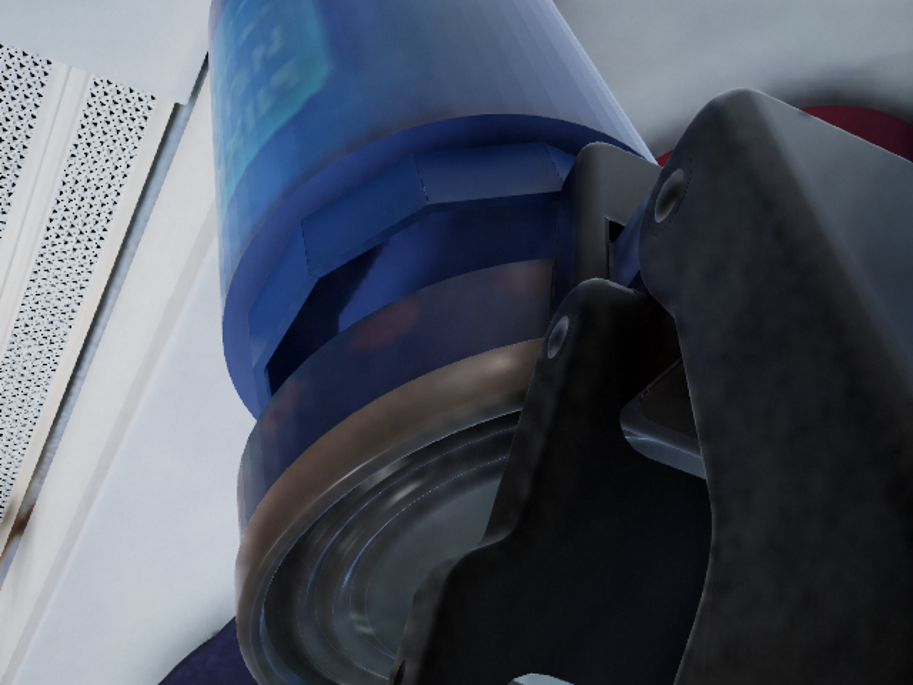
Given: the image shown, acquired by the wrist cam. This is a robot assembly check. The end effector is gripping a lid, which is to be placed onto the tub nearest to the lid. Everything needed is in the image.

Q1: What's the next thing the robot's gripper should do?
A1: Shift the lid 3 mm nearer to the camera. Then push it straight on.

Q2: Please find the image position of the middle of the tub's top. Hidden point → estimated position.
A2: (484, 384)

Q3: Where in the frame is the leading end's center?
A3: (511, 471)

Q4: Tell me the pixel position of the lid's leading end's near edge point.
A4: (448, 278)

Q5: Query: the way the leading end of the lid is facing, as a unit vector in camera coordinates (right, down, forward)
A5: [-0.21, -0.67, 0.71]

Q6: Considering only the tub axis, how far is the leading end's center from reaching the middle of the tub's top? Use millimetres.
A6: 14 mm

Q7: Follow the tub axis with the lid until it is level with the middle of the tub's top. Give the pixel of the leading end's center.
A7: (487, 398)
